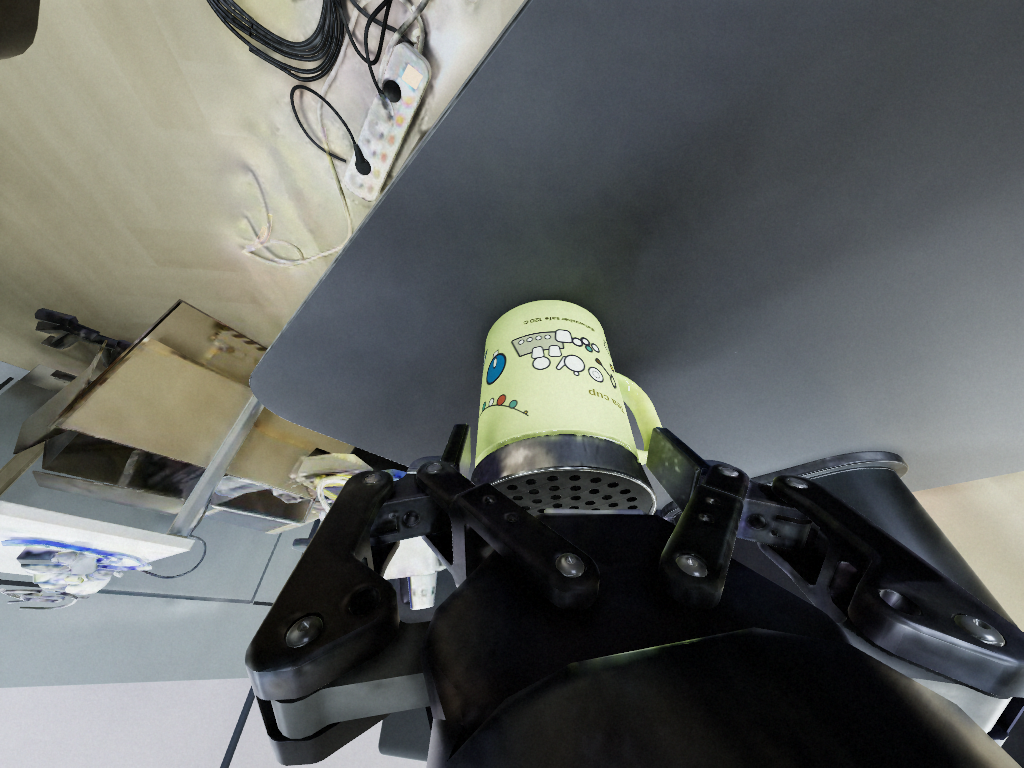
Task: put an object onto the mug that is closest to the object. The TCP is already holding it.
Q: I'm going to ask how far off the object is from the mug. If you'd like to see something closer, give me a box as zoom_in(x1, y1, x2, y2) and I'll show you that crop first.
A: zoom_in(390, 340, 680, 630)
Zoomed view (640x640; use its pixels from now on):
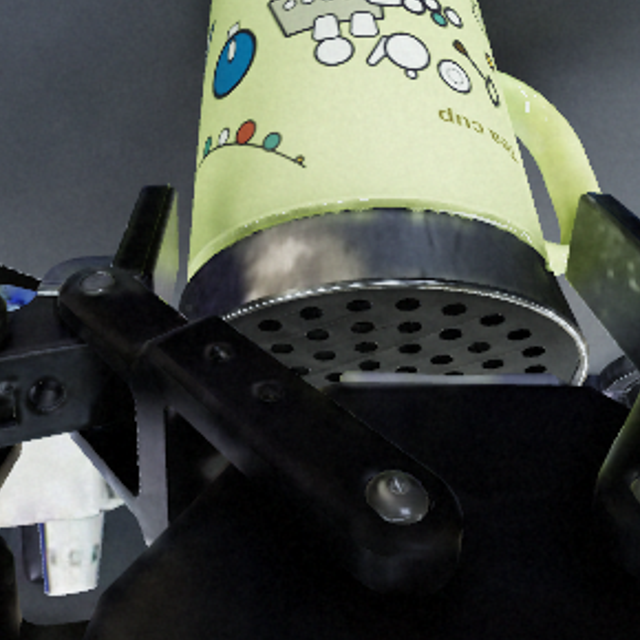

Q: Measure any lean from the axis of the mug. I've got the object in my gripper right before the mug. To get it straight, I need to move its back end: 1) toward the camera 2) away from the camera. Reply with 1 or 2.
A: 2

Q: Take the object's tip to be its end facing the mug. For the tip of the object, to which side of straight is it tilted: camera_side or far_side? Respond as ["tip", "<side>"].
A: ["tip", "far_side"]

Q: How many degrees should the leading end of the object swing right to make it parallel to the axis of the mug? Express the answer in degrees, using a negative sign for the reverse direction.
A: +1

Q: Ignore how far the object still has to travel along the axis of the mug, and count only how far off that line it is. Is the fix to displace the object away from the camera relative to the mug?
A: Yes

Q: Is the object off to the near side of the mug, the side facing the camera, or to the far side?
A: near

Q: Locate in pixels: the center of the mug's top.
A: (366, 293)

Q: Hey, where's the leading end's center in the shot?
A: (364, 311)

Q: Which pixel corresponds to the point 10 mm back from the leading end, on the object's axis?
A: (369, 353)

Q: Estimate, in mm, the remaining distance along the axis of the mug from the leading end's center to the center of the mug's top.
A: 6 mm

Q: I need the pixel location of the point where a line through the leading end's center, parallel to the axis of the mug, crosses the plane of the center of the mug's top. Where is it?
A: (362, 286)
